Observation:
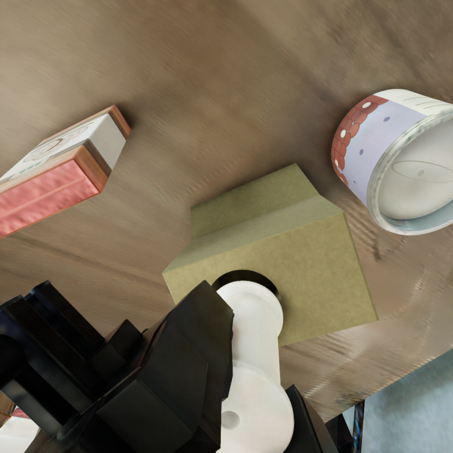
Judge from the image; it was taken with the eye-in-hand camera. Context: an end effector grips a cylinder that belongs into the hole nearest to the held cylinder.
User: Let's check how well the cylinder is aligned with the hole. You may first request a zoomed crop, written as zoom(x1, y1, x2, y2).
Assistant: zoom(90, 223, 320, 453)
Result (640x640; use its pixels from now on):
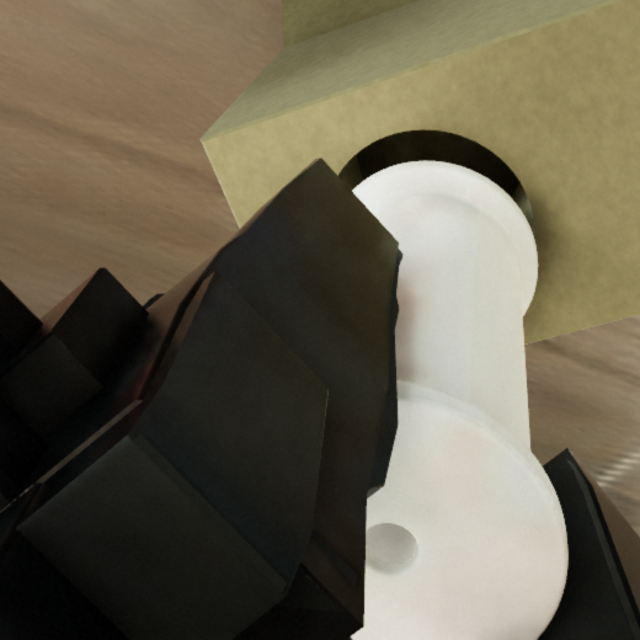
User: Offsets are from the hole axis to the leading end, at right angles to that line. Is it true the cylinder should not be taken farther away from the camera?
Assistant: Yes
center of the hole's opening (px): (428, 228)
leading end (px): (430, 257)
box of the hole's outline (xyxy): [325, 129, 534, 322]
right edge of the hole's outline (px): (533, 246)
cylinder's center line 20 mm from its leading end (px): (419, 341)
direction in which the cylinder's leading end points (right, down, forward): [0.13, -0.22, 0.97]
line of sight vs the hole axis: 28 deg
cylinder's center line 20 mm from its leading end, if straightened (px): (419, 341)
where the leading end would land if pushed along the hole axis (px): (432, 246)
